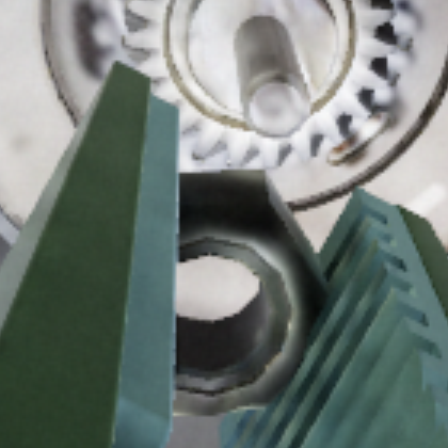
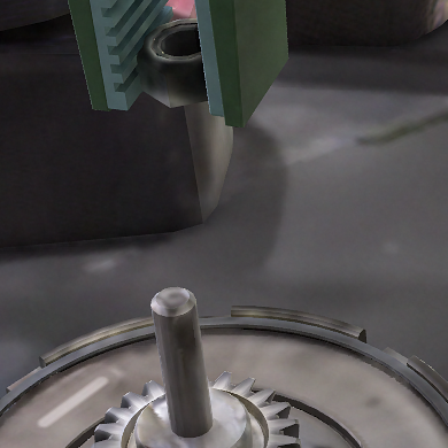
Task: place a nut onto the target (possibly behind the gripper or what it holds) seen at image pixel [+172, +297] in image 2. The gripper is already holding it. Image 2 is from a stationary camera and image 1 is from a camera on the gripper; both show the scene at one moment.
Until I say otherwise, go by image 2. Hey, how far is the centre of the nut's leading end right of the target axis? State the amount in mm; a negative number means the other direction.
9.4
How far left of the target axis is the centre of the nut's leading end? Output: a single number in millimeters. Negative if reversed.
-9.4
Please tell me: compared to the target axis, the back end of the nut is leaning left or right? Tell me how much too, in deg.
1° left
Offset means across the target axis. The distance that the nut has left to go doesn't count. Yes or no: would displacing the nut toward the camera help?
No
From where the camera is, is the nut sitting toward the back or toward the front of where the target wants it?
front
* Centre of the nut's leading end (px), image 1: (207,268)
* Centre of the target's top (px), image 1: (276,107)
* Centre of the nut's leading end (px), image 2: (190,79)
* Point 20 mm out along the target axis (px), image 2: (160,219)
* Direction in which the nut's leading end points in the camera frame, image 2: [0.15, 0.80, 0.58]
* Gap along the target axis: 53.3 mm
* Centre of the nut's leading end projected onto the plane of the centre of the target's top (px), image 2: (220,298)
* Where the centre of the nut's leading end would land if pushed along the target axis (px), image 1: (203,88)
